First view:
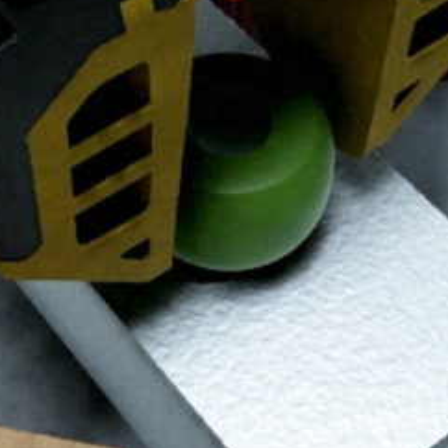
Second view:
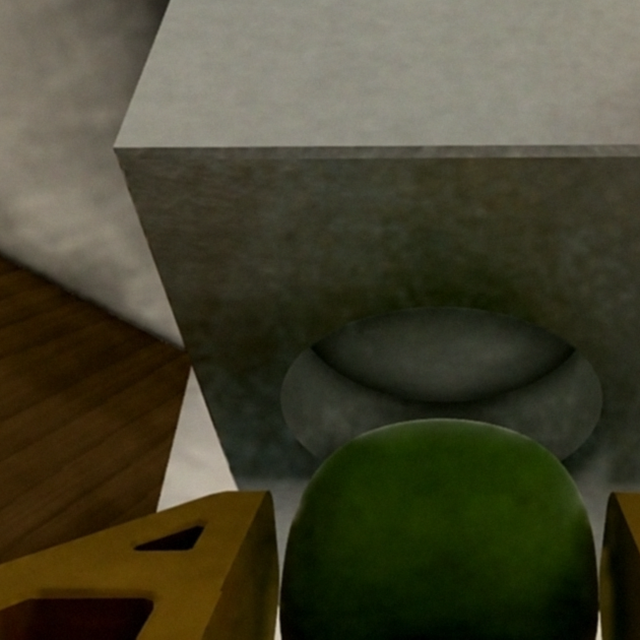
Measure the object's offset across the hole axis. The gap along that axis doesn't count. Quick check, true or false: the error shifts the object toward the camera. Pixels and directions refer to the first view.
True
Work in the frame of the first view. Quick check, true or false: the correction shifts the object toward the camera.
False
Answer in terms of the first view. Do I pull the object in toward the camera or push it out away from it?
Push it out away from the camera, 4.1 mm.
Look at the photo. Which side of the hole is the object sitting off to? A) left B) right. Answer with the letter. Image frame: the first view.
B
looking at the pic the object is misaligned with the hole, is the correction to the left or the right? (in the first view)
to the left
